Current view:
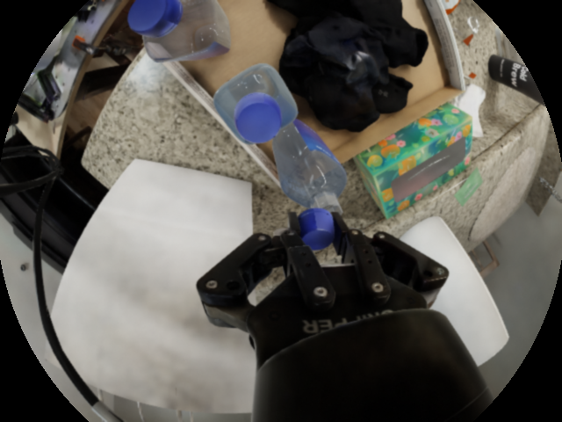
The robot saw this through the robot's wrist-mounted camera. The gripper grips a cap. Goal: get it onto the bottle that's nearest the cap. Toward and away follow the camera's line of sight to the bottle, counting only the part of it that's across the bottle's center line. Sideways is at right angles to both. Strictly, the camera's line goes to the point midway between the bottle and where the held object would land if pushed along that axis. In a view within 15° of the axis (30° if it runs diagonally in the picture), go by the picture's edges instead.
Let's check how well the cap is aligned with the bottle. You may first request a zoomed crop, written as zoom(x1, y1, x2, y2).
zoom(270, 170, 380, 280)
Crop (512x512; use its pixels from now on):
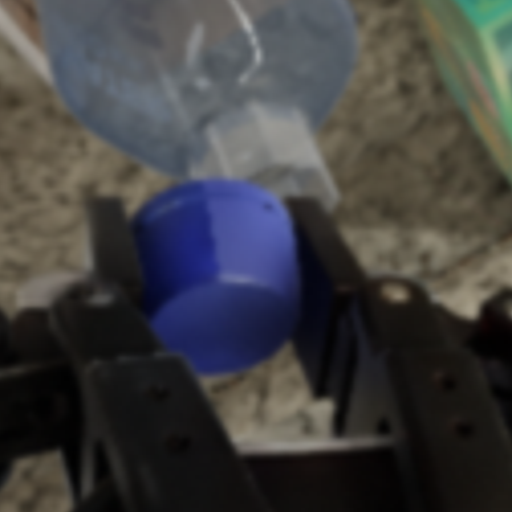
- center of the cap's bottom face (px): (206, 239)
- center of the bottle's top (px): (275, 209)
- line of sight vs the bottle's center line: 48 degrees
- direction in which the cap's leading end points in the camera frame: [0.00, -0.68, 0.74]
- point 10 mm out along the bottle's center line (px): (290, 247)
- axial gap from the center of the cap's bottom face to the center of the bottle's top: 4 mm
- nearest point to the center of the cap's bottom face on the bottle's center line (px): (282, 225)
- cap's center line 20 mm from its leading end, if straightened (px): (231, 323)
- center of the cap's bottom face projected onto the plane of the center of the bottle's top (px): (201, 222)

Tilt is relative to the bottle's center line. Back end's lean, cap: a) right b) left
b

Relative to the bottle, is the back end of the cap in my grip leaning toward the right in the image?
No
